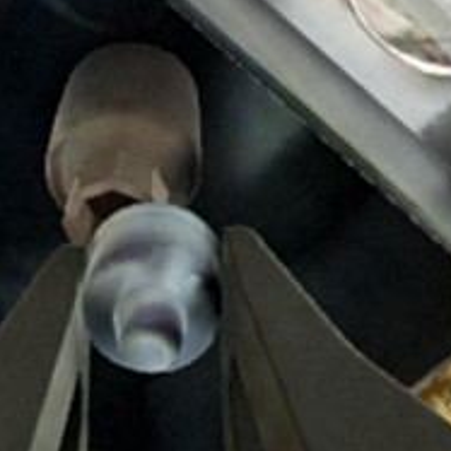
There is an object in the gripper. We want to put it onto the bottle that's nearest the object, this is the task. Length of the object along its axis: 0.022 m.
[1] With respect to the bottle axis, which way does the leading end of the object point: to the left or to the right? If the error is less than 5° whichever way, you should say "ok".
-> ok
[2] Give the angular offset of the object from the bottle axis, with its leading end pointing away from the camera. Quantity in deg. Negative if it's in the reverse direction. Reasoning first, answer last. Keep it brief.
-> Leading end at [155, 268]
20 mm back along its center line: [151, 340]
If it were straight, that would be at [146, 372]
The difference has a component of 30.0 px nearer to the camera
At about 7.65 px/mm, that's 30.0 / 7.65 = 3.9 mm
Its tail end leans asin(3.9 / 20) = 11° that way, so its leading end points further from the camera
Final answer: 11
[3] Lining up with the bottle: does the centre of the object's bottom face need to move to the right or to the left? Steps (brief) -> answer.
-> Leading end at [155, 268], bottle at [113, 224]
Gap along the axis ≈ 5.8 mm
Pushed straight on, it lands at [158, 243]
Its miss has a component of 47.1 px to the right
Scale that way ≈ 8.04 px/mm
Offset = 47.1 / 8.04 = 5.9 mm
Final answer: Left
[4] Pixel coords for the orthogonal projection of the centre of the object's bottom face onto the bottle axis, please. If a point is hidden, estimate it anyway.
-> [108, 248]
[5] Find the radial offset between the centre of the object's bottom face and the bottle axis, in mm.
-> 6.2 mm
